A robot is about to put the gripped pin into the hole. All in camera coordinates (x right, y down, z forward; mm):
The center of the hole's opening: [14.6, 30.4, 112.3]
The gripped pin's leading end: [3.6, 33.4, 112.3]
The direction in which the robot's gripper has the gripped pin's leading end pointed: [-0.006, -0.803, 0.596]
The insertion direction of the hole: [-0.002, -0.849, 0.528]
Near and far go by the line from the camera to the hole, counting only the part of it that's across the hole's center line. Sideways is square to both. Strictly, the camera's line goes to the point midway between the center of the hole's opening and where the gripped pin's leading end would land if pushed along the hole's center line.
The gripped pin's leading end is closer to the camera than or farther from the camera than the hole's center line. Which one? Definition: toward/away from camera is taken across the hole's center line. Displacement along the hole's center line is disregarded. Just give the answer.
Farther
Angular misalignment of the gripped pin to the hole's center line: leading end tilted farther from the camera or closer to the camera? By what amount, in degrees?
Farther, 5°
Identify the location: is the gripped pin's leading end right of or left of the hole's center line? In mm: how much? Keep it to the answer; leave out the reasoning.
Left, 11 mm
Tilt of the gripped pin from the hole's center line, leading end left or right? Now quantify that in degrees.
Left, 1°
